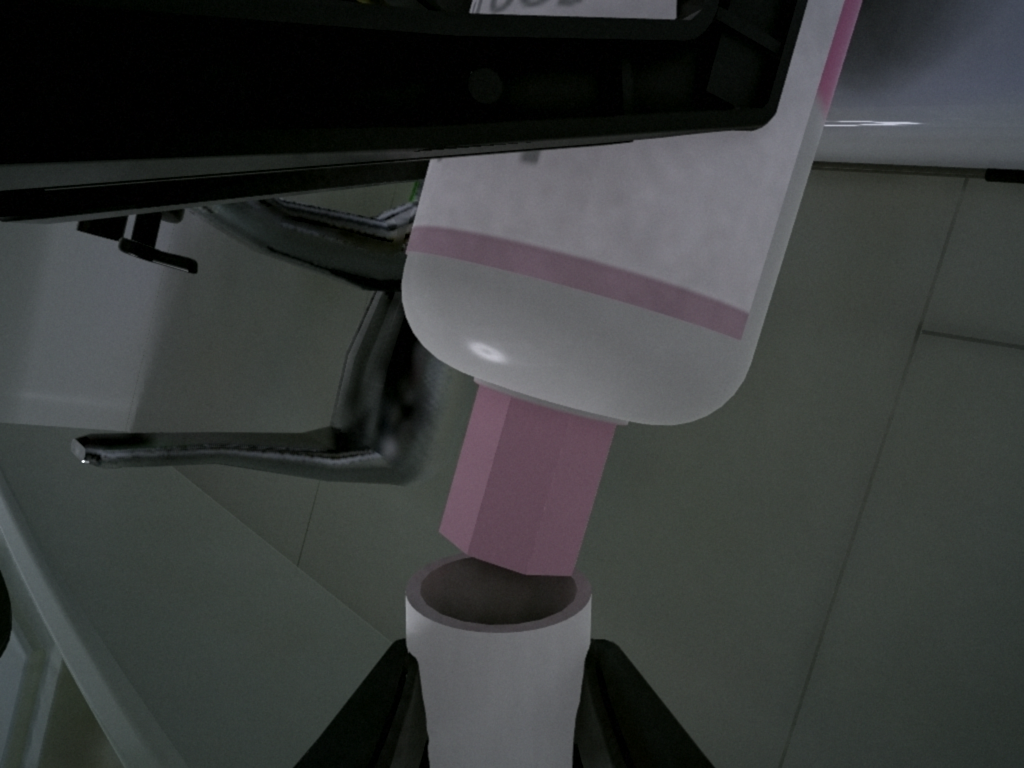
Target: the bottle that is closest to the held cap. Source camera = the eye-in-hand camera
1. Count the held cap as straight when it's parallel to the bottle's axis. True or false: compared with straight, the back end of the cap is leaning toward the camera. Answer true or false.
false

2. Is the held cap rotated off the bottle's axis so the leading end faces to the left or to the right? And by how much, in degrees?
14 deg left

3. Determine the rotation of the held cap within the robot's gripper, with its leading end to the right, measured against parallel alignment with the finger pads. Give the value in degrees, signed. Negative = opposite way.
0
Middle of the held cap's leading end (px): (498, 586)
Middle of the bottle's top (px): (509, 546)
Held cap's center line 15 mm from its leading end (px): (498, 693)
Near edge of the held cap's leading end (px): (488, 632)
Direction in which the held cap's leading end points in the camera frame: [0.01, -0.99, -0.17]
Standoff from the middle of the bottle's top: 5 mm
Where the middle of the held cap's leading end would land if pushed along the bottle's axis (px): (509, 547)
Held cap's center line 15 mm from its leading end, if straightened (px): (468, 695)
